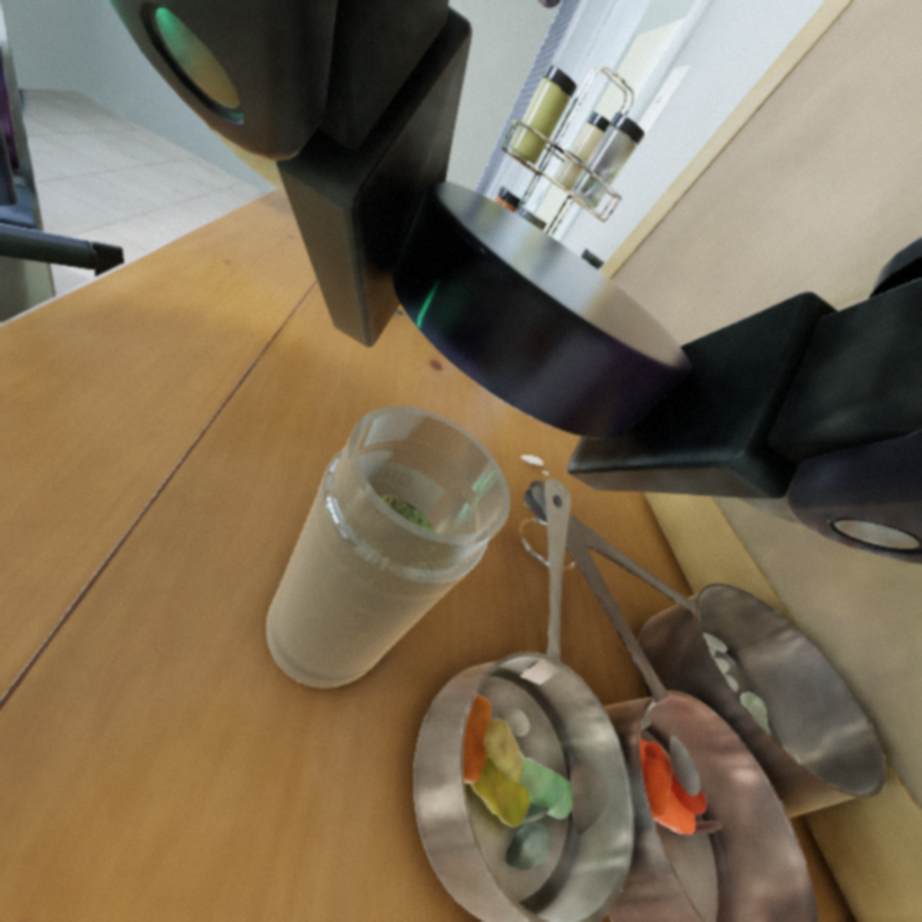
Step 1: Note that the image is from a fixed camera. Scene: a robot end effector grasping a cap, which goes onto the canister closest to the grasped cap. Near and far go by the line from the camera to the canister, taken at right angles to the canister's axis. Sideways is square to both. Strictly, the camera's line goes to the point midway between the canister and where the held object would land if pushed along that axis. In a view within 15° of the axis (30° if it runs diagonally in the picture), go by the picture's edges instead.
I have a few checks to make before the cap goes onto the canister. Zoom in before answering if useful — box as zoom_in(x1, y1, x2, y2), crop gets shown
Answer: zoom_in(190, 140, 720, 670)
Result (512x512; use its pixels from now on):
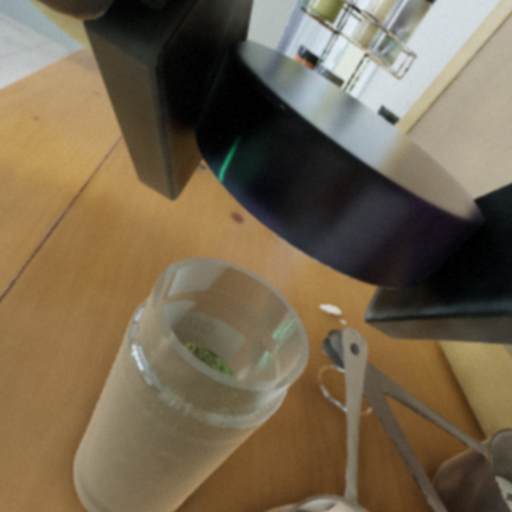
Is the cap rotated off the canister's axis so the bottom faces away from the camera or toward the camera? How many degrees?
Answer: away, 1 degree
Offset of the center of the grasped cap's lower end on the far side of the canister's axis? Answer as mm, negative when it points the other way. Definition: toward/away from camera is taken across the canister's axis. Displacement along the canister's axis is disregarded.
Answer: -1.9
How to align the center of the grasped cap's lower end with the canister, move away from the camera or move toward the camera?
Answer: away
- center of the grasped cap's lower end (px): (319, 193)
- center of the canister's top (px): (237, 316)
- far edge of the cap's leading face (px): (338, 165)
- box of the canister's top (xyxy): [151, 257, 309, 391]
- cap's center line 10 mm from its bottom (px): (357, 138)
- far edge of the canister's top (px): (262, 278)
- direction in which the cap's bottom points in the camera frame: [-0.47, 0.64, 0.61]
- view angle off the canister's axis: 51 degrees
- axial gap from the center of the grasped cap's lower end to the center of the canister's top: 33.6 mm
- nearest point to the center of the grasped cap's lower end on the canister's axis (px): (321, 190)
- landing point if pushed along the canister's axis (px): (233, 320)
